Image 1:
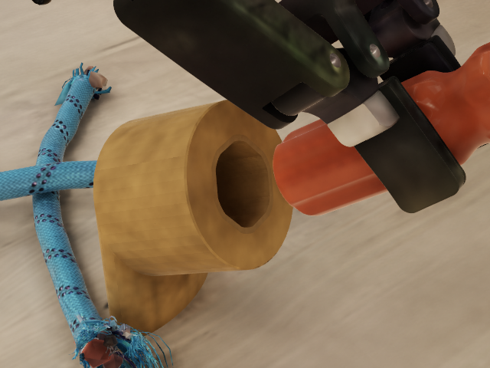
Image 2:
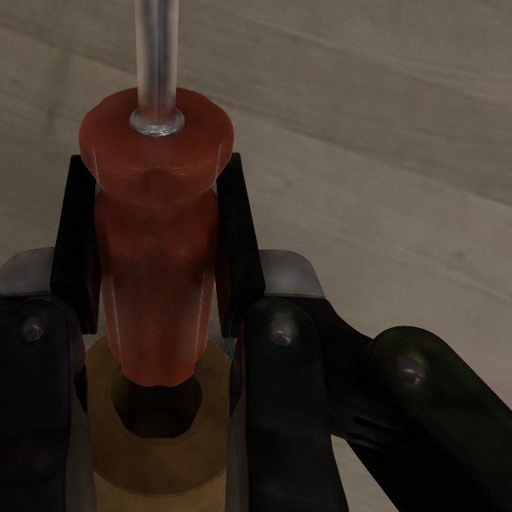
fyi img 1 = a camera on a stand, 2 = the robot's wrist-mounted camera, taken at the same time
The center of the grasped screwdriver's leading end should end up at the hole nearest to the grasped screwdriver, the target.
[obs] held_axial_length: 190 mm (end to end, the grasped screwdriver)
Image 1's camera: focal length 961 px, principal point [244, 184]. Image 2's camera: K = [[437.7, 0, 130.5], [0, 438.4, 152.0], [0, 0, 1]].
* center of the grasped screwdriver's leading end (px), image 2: [157, 344]
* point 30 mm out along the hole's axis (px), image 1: [312, 174]
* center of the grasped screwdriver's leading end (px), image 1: [297, 177]
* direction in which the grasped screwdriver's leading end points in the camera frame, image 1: [-0.69, 0.29, 0.67]
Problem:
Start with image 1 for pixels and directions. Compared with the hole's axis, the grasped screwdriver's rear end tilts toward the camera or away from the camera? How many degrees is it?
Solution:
toward, 4.0 degrees
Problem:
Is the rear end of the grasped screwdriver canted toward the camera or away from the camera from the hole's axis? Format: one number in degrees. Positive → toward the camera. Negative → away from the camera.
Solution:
4.0
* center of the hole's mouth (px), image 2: [156, 392]
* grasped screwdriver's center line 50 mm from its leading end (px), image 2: [156, 240]
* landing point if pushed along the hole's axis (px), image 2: [156, 392]
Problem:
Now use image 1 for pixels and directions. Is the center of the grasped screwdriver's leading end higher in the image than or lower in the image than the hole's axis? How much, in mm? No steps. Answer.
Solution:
lower, 0.2 mm
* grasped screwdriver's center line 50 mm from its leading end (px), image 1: [416, 129]
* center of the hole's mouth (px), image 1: [243, 183]
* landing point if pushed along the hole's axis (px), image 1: [243, 184]
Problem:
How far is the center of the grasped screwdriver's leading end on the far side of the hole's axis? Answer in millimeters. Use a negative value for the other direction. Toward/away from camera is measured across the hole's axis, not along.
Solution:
0.0
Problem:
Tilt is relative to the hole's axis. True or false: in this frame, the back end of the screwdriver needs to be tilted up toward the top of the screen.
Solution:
False
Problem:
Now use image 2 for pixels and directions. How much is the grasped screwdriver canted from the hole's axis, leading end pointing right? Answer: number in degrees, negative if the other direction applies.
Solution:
0.6
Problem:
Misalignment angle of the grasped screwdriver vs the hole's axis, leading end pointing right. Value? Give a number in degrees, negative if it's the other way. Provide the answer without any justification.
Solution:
0.6
